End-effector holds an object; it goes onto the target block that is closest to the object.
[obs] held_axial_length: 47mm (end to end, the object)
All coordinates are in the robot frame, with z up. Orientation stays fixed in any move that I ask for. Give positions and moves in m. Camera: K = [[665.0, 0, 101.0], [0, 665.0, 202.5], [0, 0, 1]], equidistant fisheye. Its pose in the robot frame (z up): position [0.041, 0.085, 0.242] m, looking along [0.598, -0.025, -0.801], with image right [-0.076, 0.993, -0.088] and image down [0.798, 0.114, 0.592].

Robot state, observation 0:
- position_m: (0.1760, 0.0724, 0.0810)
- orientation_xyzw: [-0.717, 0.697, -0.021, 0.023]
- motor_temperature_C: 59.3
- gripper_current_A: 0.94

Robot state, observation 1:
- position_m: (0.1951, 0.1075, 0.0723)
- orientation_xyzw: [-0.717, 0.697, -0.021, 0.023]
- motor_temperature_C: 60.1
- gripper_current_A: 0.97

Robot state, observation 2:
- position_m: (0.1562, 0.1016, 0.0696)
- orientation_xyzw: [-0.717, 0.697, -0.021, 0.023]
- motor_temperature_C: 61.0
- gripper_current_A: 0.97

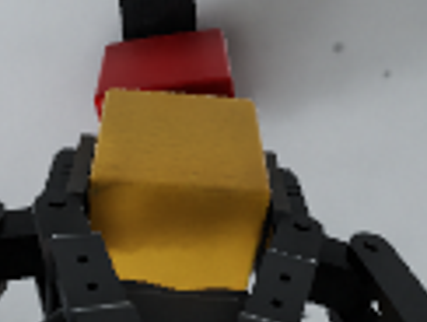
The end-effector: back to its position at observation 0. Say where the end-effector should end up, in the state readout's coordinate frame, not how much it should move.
(0.1760, 0.0724, 0.0810)
